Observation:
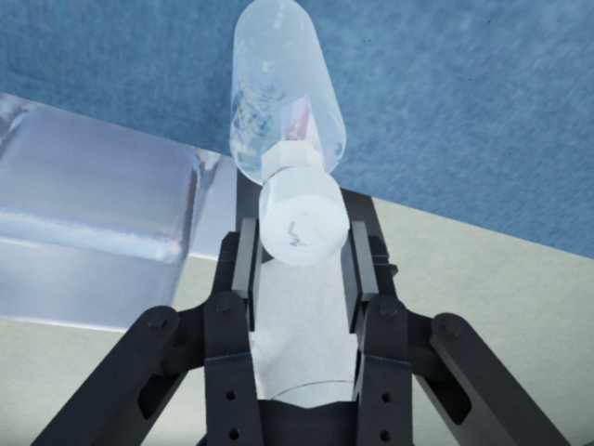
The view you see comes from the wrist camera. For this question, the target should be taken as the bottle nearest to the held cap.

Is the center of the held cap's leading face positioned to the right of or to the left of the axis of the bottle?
Right

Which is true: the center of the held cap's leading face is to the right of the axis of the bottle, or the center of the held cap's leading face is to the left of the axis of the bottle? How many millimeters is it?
Right, 1.6 mm

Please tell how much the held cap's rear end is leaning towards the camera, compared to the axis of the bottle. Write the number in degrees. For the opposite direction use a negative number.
+7

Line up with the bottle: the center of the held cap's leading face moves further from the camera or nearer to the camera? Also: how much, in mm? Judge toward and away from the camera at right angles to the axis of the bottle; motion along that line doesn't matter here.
Nearer, 0.5 mm
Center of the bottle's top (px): (295, 191)
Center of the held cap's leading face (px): (300, 200)
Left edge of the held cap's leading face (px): (259, 205)
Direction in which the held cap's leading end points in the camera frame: [-0.08, -0.62, 0.78]
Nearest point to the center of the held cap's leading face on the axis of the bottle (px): (296, 199)
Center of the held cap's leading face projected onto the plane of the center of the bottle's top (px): (299, 192)
